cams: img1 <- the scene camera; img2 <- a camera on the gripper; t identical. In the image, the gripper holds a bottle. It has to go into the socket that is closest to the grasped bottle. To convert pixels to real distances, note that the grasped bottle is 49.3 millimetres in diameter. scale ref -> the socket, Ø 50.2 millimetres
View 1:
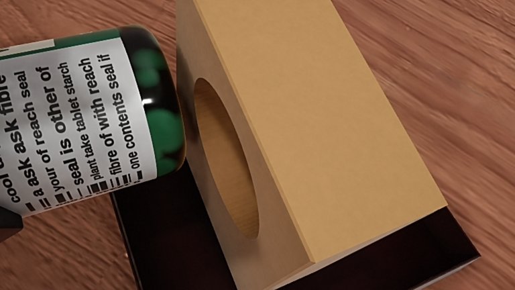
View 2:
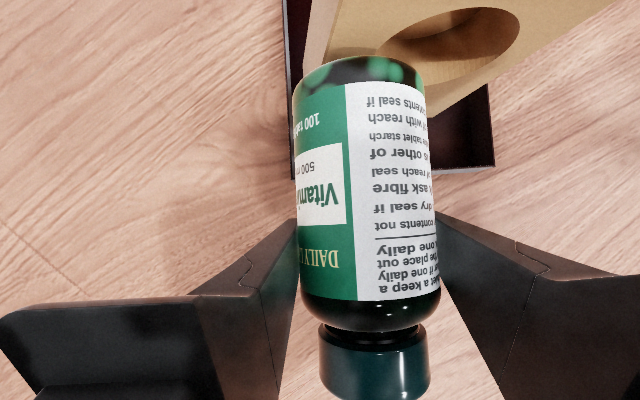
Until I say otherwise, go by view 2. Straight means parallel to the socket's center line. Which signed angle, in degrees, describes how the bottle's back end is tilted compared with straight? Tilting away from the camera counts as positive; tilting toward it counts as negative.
-2°

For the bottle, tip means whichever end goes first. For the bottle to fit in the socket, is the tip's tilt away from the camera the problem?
Yes

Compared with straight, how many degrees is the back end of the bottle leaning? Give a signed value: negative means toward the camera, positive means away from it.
-2°

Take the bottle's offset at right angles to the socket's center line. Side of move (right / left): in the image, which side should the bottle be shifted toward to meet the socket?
Right
